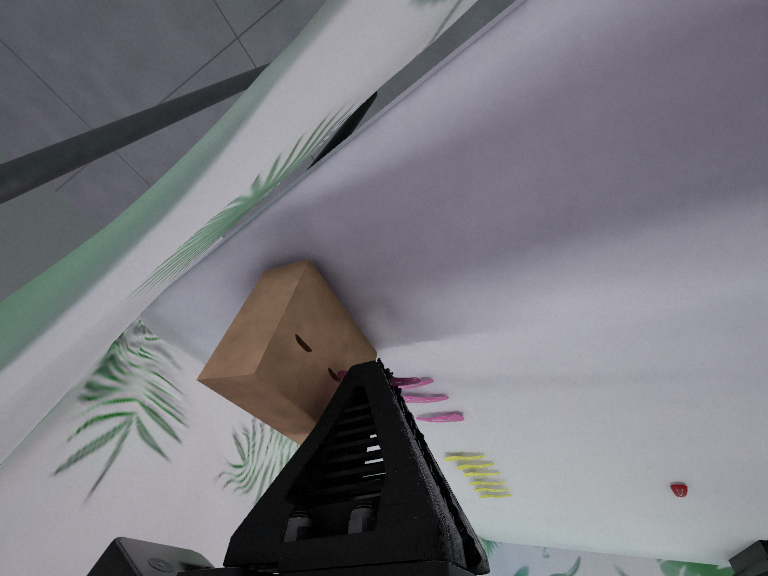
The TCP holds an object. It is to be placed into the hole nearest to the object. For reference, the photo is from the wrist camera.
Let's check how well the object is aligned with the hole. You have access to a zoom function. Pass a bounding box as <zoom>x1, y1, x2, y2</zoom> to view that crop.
<zoom>300, 310, 450, 460</zoom>
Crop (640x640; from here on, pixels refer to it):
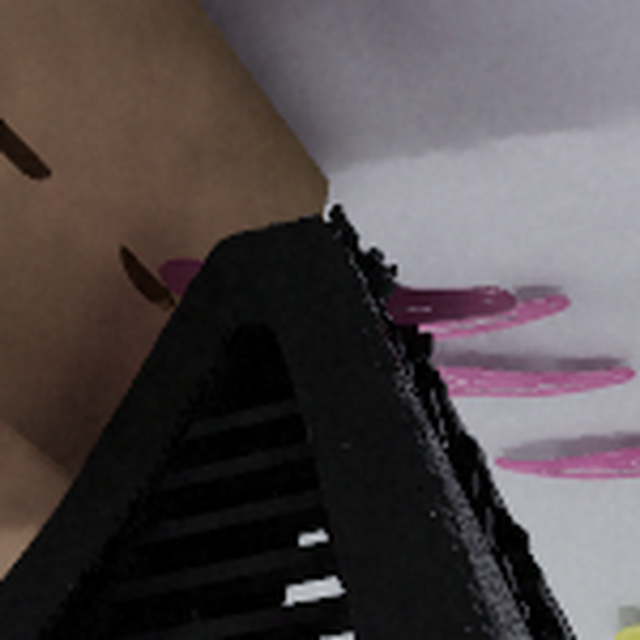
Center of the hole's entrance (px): (147, 283)
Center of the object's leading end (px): (165, 284)
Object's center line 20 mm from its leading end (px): (307, 295)
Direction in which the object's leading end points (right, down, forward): [-0.88, 0.08, 0.47]
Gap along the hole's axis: 3.9 mm
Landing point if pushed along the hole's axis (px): (138, 287)
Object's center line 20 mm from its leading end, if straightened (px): (313, 272)
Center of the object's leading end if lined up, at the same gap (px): (174, 281)
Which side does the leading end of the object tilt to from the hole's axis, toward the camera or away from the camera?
Away
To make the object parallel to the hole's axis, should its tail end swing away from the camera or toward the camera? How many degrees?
Away, 5°
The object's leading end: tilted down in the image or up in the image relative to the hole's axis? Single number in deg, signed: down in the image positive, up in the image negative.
-7
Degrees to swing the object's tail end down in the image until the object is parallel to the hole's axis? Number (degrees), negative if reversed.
-7
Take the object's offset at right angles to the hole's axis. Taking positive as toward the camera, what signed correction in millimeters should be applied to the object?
-1.9 mm
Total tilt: 9°
